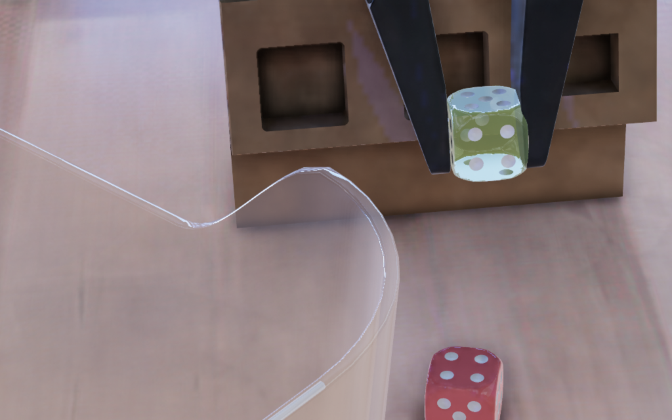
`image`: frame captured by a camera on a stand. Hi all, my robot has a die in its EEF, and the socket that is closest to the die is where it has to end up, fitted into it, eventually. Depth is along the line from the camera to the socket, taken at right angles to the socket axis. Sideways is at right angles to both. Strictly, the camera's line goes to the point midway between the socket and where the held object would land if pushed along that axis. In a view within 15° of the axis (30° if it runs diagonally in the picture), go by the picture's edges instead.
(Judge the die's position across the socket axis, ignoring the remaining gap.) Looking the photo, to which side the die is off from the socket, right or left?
Right
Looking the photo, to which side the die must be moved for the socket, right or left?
Left
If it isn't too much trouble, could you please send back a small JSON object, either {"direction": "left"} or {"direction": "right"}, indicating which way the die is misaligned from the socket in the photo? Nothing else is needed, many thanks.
{"direction": "right"}
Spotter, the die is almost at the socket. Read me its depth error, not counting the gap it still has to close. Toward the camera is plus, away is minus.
+1.4 mm
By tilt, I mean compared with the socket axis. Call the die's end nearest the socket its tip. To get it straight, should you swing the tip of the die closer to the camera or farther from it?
farther
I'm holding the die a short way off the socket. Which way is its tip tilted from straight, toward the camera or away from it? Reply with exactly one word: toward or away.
toward
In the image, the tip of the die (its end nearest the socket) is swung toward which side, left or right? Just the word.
right
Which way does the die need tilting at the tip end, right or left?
Left
